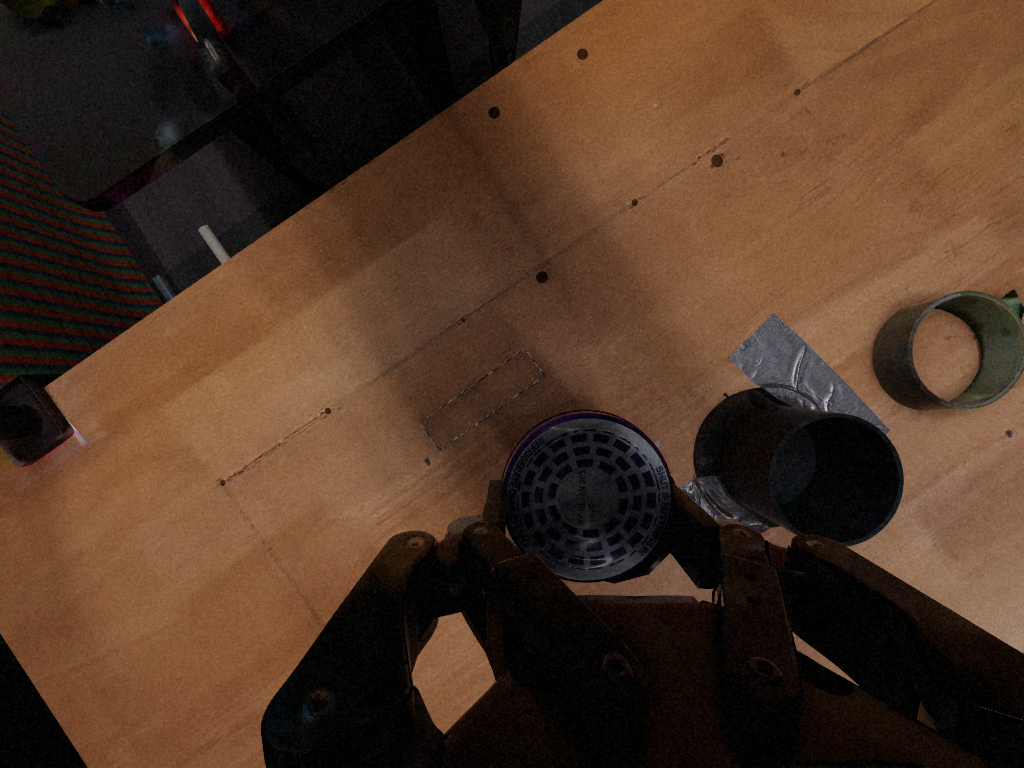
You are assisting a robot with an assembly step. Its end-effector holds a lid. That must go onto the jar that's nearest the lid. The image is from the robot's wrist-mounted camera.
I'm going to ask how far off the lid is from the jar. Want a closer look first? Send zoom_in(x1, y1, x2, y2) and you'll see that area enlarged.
zoom_in(390, 330, 740, 680)
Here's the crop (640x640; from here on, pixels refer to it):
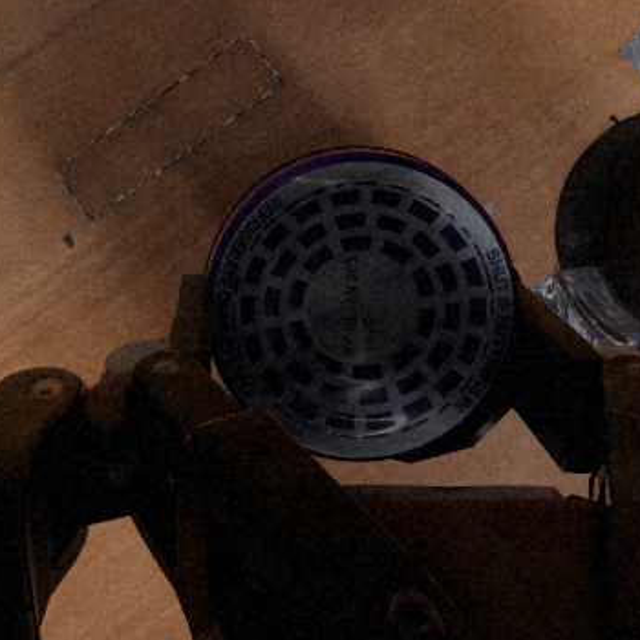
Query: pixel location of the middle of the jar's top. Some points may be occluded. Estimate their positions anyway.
[408, 337]
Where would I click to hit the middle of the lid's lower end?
[354, 295]
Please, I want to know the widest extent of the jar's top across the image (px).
254 px
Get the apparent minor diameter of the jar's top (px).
246 px
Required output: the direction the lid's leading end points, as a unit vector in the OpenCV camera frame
[-0.01, -0.05, 1.00]
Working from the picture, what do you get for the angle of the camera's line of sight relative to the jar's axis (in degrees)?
23°
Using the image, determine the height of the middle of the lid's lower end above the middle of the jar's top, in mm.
13 mm
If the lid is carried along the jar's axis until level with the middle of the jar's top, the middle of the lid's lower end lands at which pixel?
[345, 279]
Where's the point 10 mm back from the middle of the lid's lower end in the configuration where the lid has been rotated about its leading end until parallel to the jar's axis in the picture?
[361, 309]
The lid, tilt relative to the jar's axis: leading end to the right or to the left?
left
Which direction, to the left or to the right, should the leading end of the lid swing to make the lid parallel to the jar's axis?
right
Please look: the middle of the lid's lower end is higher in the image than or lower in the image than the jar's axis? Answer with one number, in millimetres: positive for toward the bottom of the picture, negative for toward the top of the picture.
-14
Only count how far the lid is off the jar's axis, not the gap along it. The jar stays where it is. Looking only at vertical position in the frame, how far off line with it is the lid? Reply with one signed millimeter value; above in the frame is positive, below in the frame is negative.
+14 mm
